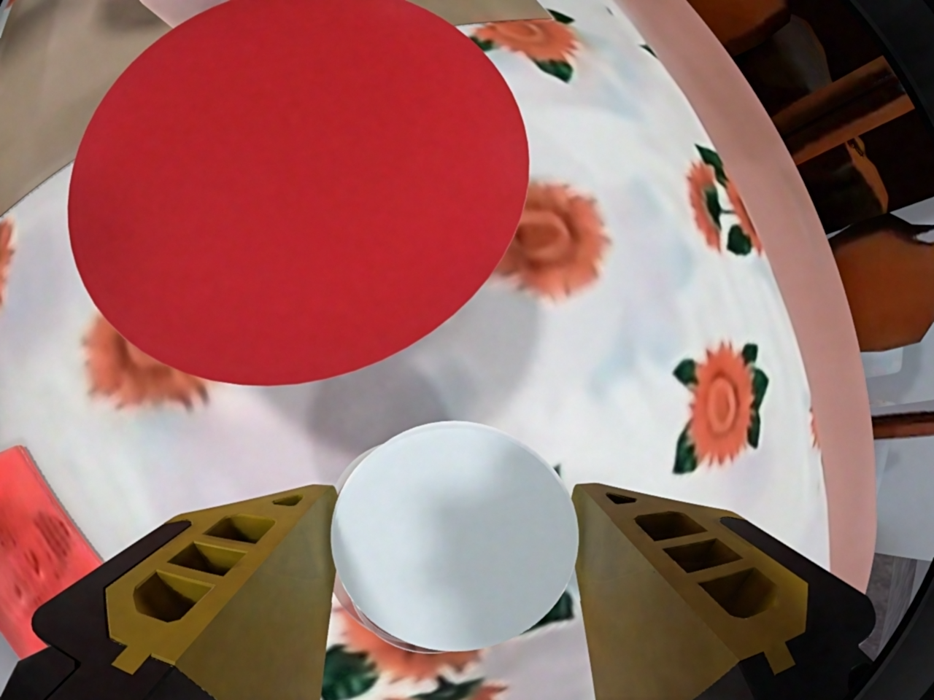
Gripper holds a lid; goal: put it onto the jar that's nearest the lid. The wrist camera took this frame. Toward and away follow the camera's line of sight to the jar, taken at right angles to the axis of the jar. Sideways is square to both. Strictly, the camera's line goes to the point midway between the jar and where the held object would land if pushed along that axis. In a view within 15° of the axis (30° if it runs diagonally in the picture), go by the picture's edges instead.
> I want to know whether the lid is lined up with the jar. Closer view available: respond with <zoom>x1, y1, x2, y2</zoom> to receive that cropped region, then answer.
<zoom>160, 210, 650, 700</zoom>
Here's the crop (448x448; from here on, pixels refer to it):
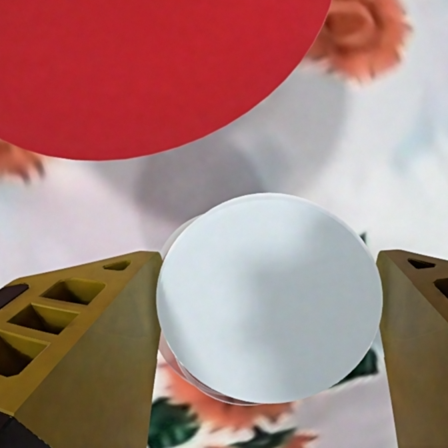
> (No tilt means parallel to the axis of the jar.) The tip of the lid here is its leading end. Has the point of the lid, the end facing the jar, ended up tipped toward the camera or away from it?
Away from it
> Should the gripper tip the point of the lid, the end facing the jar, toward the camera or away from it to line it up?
Toward the camera
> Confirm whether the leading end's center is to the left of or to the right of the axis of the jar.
Right
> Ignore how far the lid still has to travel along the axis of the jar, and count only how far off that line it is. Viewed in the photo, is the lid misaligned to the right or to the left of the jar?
Right
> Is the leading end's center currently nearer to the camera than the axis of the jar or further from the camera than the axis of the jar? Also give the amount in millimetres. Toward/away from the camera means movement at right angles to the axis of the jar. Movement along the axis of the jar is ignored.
13 mm nearer
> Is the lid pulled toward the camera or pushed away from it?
pulled
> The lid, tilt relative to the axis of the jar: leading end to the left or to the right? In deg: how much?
12.1° right
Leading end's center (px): (269, 297)
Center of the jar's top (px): (259, 338)
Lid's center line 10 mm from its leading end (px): (269, 309)
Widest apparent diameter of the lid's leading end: 207 px
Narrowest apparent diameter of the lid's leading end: 191 px
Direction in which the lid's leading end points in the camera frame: [-0.03, 0.14, 0.99]
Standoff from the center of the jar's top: 8 mm
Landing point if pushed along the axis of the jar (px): (262, 288)
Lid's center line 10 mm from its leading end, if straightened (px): (280, 309)
